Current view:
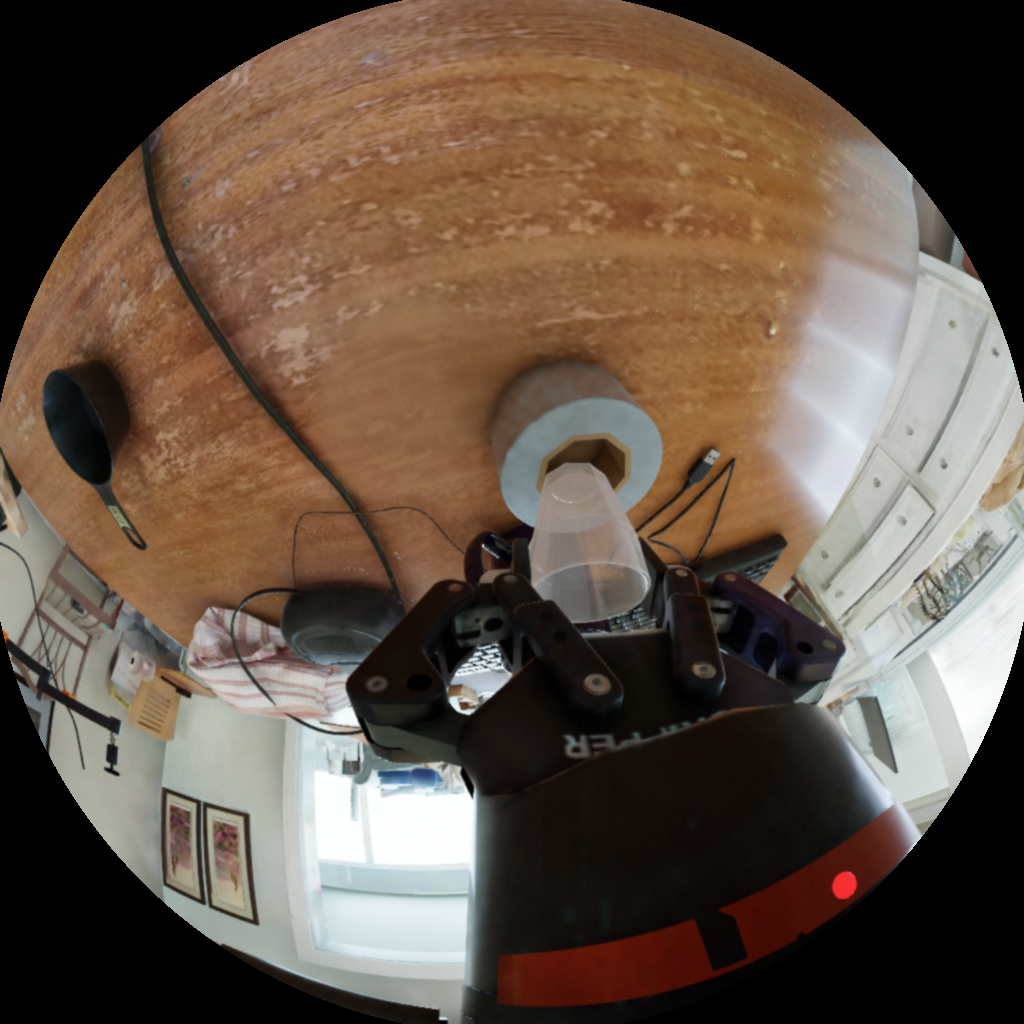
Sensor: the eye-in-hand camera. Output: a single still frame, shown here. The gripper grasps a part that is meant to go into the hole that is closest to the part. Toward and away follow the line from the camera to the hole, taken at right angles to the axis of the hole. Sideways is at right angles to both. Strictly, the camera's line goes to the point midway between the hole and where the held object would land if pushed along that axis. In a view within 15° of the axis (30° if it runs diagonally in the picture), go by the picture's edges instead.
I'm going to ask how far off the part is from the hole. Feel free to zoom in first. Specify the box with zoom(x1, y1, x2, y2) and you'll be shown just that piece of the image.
zoom(480, 410, 740, 670)
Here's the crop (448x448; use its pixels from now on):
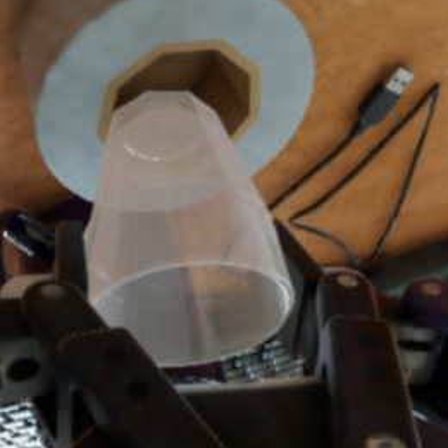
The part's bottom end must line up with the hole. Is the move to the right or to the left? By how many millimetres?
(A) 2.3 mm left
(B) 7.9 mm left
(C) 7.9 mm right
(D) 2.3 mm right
C
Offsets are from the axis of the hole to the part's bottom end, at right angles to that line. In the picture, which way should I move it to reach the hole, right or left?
right
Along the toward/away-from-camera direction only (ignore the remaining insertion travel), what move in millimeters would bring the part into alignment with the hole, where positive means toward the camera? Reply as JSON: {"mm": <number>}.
{"mm": -4.4}
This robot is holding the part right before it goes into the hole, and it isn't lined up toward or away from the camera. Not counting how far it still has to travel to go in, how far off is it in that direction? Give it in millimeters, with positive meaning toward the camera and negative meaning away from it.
+4.4 mm
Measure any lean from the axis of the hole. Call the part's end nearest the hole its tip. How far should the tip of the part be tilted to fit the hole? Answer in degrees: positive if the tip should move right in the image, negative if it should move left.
-9.3°
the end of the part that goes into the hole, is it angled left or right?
right
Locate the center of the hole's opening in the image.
[182, 112]
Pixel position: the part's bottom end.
[162, 130]
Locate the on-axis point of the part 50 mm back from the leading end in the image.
[182, 272]
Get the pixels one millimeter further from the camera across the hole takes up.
2.3
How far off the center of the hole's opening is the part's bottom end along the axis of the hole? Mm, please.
8.7 mm
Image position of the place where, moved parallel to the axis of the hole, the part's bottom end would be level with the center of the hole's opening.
[154, 112]
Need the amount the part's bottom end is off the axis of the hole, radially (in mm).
9.1 mm
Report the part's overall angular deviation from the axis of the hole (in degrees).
9.3°
